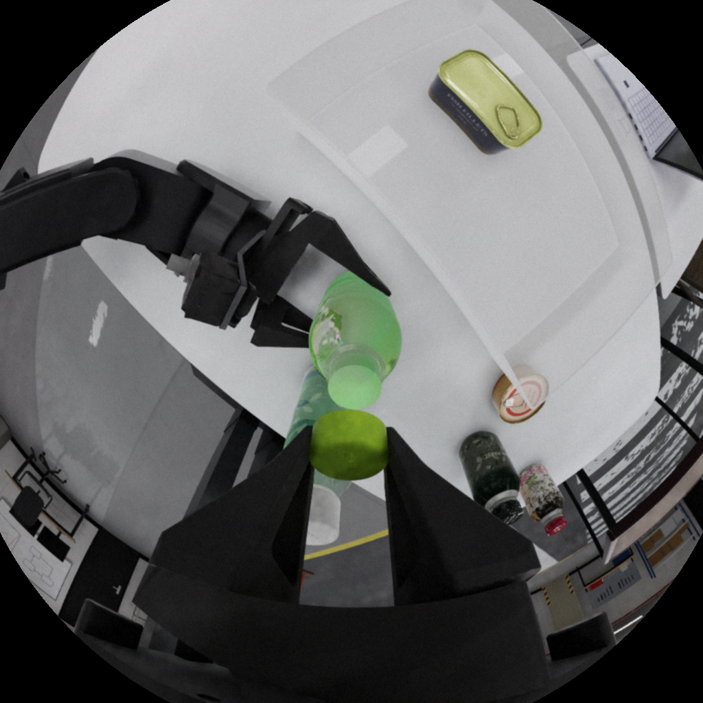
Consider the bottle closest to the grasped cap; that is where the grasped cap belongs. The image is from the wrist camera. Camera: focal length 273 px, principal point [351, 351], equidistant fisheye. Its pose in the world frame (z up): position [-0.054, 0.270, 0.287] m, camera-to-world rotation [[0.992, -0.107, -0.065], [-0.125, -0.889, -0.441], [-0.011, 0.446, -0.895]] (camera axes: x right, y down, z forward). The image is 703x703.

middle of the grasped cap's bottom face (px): [349, 434]
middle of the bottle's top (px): [354, 388]
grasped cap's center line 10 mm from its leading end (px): [348, 455]
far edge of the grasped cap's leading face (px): [349, 455]
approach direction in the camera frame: [0.01, -0.45, 0.90]
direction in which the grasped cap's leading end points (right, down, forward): [0.03, -0.56, 0.83]
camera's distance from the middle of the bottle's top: 13.0 cm
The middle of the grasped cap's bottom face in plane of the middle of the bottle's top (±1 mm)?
no
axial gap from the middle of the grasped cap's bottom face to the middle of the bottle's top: 27 mm
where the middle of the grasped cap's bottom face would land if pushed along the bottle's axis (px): [350, 395]
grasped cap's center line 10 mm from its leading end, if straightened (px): [349, 453]
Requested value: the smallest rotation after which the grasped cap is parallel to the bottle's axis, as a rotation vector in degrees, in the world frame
[-8, 2, 0]
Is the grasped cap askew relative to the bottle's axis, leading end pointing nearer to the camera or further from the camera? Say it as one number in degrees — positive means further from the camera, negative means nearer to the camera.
-8
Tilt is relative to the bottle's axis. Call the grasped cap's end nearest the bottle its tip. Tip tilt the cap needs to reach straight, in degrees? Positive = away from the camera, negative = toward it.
+8°
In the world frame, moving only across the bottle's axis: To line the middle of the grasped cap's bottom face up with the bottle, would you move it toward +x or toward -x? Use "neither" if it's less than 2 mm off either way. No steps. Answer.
+x
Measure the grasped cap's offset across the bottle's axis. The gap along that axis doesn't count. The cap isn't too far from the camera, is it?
Yes, it is.
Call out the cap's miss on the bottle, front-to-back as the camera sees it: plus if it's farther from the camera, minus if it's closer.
+4 mm
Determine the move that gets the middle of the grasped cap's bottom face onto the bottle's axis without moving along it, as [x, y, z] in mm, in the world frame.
[2.5, 4.0, 0.0]
